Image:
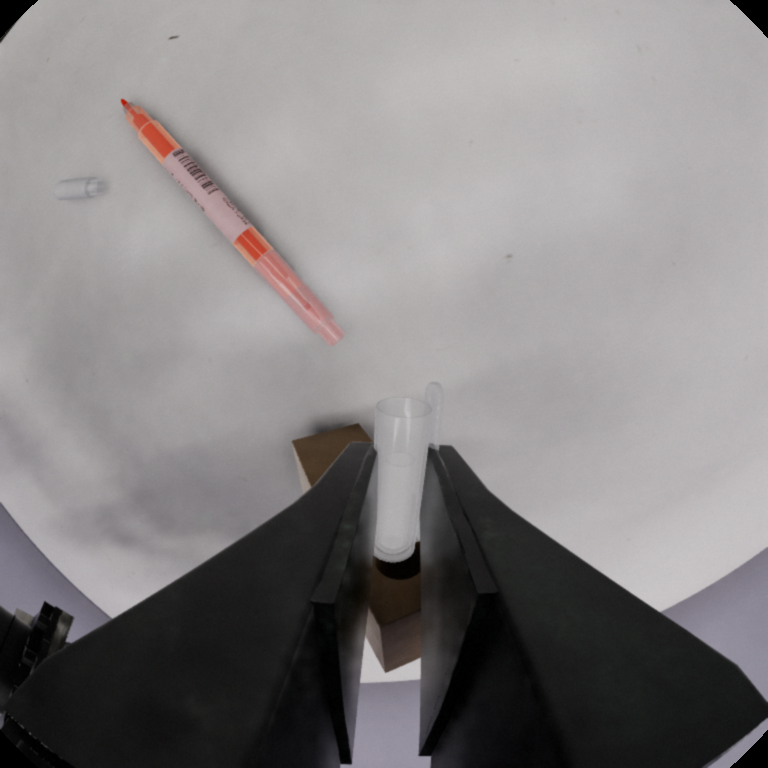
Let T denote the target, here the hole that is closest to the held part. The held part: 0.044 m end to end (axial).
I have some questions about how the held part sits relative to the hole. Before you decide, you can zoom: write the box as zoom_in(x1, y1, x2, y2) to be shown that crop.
zoom_in(260, 300, 600, 640)
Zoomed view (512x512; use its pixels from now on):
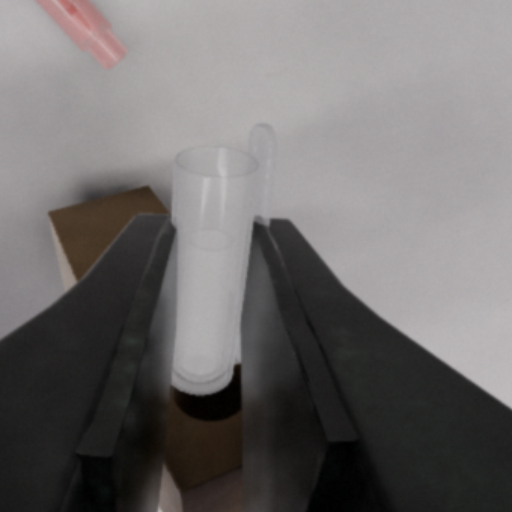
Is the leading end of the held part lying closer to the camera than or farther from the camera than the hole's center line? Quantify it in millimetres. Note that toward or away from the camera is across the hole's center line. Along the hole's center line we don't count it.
closer, 2.0 mm
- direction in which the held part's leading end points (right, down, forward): [-0.05, 0.95, 0.31]
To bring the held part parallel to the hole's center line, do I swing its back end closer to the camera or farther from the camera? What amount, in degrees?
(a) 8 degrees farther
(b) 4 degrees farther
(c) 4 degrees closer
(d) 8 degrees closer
d
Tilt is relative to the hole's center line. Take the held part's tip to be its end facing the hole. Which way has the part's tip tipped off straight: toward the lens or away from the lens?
Toward the lens, by 8°.
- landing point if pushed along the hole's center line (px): (208, 393)
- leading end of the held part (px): (207, 369)
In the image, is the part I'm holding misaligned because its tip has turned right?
No
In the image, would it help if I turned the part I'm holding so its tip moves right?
Yes
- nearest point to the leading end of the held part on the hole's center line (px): (220, 360)
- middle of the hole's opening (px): (220, 384)
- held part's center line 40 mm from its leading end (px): (227, 156)
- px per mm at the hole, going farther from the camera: 4.2
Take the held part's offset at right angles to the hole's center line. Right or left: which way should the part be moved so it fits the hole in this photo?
right
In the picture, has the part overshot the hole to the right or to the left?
It has overshot to the left.
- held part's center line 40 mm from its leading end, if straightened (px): (204, 174)
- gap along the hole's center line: 7.6 mm
